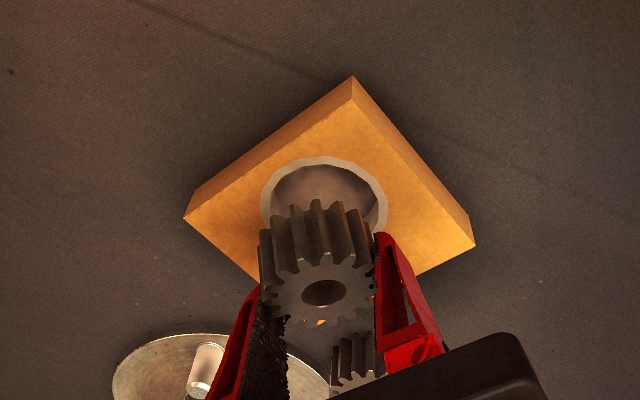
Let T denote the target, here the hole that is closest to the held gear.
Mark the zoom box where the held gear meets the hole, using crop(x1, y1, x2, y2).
crop(160, 130, 410, 380)
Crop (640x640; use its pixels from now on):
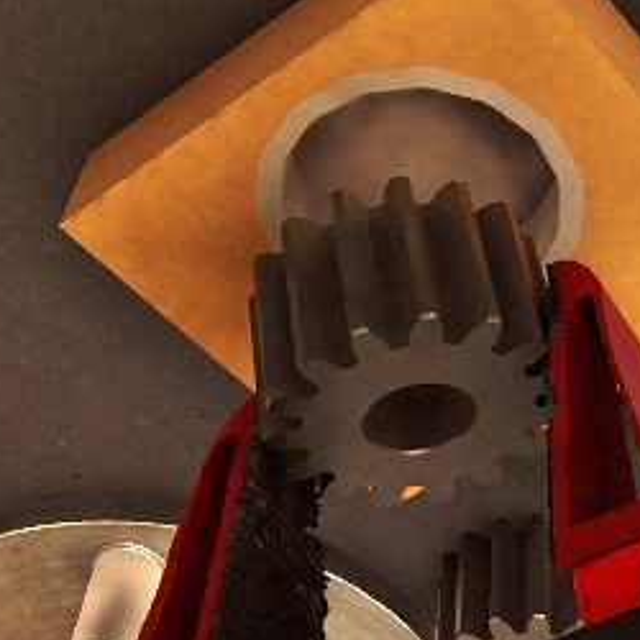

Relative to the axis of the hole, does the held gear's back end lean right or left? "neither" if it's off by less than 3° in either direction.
right

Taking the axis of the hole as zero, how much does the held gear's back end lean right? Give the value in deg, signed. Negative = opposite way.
+13

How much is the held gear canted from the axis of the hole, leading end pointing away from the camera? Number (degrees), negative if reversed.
-7

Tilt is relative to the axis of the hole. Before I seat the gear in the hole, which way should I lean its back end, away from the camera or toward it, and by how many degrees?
Toward the camera, by 7 degrees.
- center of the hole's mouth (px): (418, 207)
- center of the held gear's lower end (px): (393, 279)
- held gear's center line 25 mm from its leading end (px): (419, 418)
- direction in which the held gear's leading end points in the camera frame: [-0.15, -0.69, 0.71]
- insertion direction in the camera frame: [0.07, -0.59, 0.80]
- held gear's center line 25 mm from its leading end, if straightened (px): (378, 402)
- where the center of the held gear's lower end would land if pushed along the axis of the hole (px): (402, 209)
